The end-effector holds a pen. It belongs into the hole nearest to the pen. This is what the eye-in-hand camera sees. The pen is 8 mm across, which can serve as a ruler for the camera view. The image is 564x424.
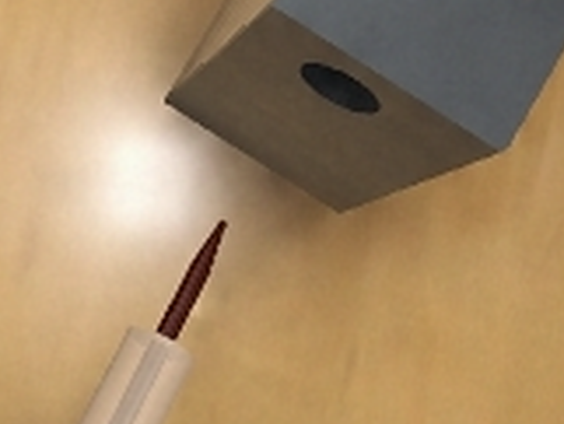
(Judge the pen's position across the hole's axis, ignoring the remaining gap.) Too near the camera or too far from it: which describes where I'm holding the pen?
Too far from it.
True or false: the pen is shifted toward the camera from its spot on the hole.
False
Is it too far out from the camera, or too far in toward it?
Too far out from the camera, 6 mm.
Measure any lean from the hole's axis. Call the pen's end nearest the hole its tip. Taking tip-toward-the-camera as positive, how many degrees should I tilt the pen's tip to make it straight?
6.8 degrees
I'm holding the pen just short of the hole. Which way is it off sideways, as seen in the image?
Left.
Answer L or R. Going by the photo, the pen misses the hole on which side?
L
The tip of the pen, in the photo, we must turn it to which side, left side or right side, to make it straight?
right
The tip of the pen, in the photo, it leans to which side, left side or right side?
left
